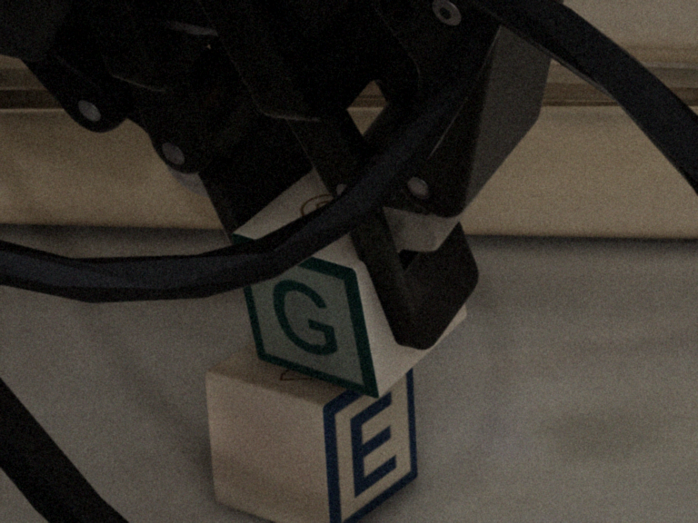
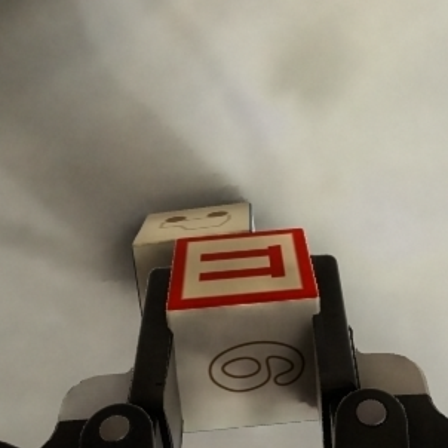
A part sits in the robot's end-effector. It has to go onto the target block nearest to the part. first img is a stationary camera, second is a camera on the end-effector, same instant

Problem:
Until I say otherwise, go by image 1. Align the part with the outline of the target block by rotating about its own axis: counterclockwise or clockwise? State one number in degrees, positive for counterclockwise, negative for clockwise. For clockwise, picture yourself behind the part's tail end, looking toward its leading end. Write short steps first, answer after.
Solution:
Across its leading end, its midline runs from x=303, y=320 to x=424, y=358
Matched to the target block, that would run from x=301, y=321 to x=426, y=356
So it's rolled about 3° clockwise
Answer: 3
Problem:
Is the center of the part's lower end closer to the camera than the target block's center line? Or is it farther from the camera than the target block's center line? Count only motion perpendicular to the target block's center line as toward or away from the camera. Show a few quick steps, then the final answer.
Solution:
Image 1: leading end at x=363, y=338, target block at x=308, y=358
Image 2: leading end at x=244, y=287, target block at x=198, y=295
Let g be the gap along the axis, d the offset away from image 1's camera, and s the offset to the right in image 1
s ≈ 10.9 mm
In image 1 it looks 3.1 mm out along the axis: 0.9 g + 0.45 d - 0.01 s = 3.1
In image 2 it looks 10.4 mm across the axis (right is positive): -0.82 d + 0.57 s = 10.4
Solving: g = 6.1 mm, d = -5.1 mm
Answer: closer
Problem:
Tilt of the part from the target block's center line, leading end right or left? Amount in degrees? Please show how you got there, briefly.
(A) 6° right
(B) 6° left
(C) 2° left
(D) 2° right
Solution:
Leading end at x=363, y=338
20 mm back along its center line: x=347, y=254
If it were straight, that would be at x=358, y=245
The difference has a component of 11.6 px left
At about 5.25 px/mm, that's 11.6 / 5.25 = 2.2 mm
Its tail end leans asin(2.2 / 20) = 6° that way, so its leading end points right
Answer: A
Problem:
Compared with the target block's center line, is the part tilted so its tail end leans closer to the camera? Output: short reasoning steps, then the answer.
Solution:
If it were straight, the part would be seen about 64° from end-on
It's seen about 55° from end-on
Its tail end leans 64 - 55 = 9° closer to the camera, so its leading end points farther from the camera
Answer: yes
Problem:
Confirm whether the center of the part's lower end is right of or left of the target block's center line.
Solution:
right
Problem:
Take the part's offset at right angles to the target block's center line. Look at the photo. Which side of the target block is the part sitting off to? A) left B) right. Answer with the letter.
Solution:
B
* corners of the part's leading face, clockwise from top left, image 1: x=256, y=361, x=348, y=280, x=469, y=317, x=378, y=401
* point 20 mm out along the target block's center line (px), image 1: x=302, y=266
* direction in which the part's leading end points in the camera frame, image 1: [0.16, 0.82, 0.55]
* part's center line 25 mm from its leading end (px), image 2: x=247, y=352
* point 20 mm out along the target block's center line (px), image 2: x=192, y=329
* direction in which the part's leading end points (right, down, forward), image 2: [-0.07, -0.31, 0.95]
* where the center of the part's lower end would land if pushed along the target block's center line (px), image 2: x=244, y=279
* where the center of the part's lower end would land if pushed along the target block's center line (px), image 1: x=364, y=366
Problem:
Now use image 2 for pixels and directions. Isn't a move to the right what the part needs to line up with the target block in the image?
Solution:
No
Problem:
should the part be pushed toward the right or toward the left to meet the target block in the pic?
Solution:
toward the left
